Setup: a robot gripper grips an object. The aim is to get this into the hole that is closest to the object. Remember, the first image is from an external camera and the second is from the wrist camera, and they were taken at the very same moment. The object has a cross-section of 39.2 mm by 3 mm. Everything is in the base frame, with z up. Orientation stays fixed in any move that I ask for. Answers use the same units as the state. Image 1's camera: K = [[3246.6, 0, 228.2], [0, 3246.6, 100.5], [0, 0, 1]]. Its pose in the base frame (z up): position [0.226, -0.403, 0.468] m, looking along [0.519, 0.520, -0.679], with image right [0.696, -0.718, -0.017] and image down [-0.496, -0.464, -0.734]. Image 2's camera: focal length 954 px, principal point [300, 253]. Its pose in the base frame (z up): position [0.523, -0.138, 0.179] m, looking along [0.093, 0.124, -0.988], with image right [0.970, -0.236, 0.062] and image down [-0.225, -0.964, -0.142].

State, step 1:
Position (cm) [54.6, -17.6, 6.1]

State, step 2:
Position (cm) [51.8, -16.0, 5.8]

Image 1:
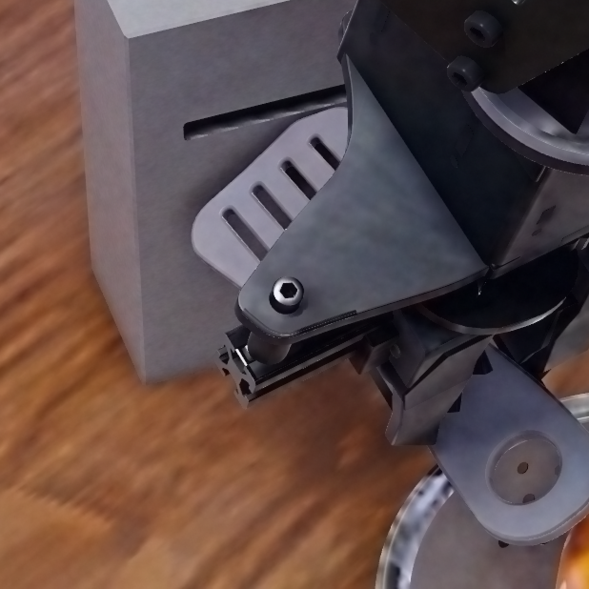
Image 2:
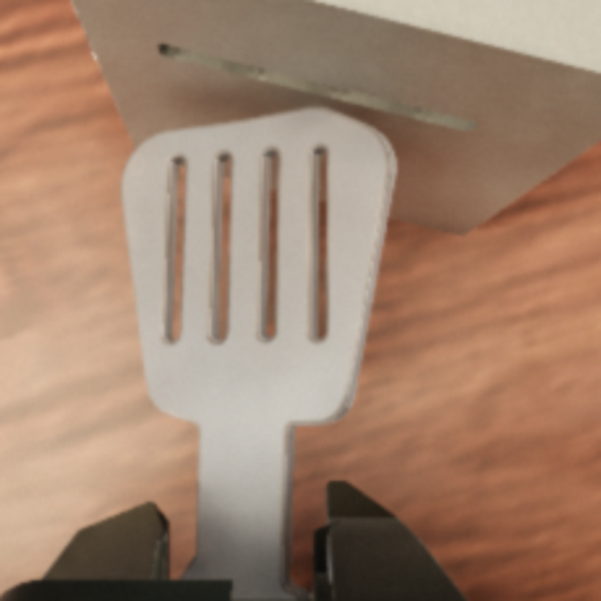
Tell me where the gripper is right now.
[51.8, -16.0, 5.8]
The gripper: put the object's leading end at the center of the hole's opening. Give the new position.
[52.6, -16.1, 6.6]
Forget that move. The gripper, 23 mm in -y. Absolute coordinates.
[51.8, -18.3, 5.8]
